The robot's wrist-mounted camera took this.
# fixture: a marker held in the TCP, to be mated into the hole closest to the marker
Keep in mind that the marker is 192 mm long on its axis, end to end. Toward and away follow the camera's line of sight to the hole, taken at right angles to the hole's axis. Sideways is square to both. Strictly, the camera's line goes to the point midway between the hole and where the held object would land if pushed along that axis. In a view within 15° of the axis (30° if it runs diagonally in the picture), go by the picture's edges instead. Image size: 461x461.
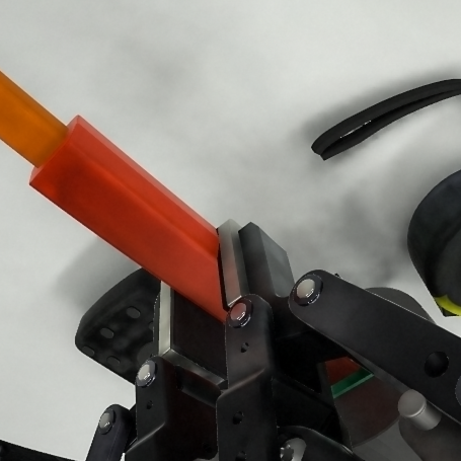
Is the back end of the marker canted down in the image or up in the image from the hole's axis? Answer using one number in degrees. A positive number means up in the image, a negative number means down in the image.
-3
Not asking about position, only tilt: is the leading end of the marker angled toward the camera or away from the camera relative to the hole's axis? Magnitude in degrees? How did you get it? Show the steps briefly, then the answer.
If it were straight, the marker would be seen about 45° from end-on
It's seen about 41° from end-on
Its back end leans 45 - 41 = 4° toward the camera, so its leading end points away from the camera
So: Away, 4°
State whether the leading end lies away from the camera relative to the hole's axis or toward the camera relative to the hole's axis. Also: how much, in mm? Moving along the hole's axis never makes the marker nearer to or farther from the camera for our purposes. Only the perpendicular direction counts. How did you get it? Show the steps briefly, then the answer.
Leading end at [338, 362], hole at [347, 363]
Gap along the axis ≈ 2.5 mm
Pushed straight in, it lands at [341, 365]
Its miss has a component of 3.8 px away from the camera
Scale that way ≈ 1.78 px/mm
Offset = 3.8 / 1.78 = 2.1 mm
So: Away, 2.1 mm
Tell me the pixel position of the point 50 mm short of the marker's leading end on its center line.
[257, 304]
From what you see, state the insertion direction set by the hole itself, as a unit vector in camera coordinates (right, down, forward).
[0.60, 0.59, 0.54]
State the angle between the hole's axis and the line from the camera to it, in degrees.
44°
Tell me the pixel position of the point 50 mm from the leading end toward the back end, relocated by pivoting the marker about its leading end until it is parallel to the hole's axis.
[257, 295]
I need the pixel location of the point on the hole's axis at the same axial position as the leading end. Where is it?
[344, 360]
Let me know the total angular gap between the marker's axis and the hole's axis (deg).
5°
